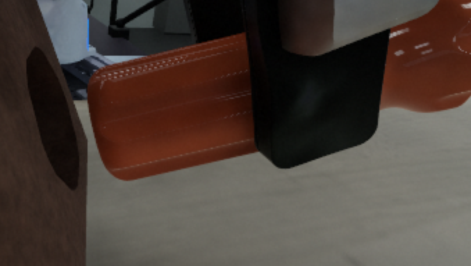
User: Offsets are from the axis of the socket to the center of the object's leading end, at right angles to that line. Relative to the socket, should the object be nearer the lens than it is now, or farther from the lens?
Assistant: Nearer
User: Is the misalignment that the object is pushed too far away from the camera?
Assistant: Yes
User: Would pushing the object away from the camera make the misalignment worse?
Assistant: Yes
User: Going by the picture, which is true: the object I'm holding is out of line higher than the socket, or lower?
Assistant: lower
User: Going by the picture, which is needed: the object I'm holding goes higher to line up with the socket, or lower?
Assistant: higher
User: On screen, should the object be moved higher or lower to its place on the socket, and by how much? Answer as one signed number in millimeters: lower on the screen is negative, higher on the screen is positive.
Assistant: +4.9 mm
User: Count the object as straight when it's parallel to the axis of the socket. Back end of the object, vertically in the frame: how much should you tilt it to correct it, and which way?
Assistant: 2°, up
